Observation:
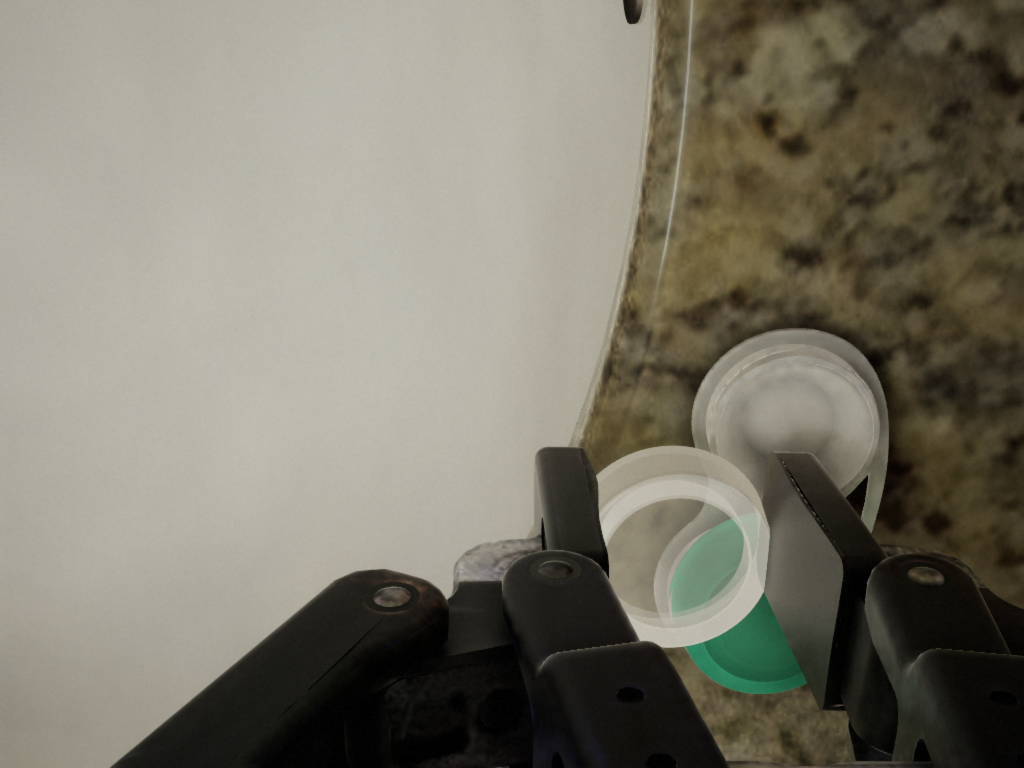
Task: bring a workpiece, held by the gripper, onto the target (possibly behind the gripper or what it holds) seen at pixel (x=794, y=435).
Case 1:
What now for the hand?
Swing the workpiece's back end 5 deg left, pivoting on its leading end. Shift the workpiece 23.9 mm right and 7.1 mm towards the camera. Then guide it straight on.
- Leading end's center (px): [666, 537]
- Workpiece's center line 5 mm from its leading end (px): [671, 552]
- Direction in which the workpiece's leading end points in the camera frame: [-0.03, -0.34, 0.94]
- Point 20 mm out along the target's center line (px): [820, 492]
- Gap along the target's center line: 8.8 mm
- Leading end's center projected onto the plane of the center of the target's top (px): [662, 511]
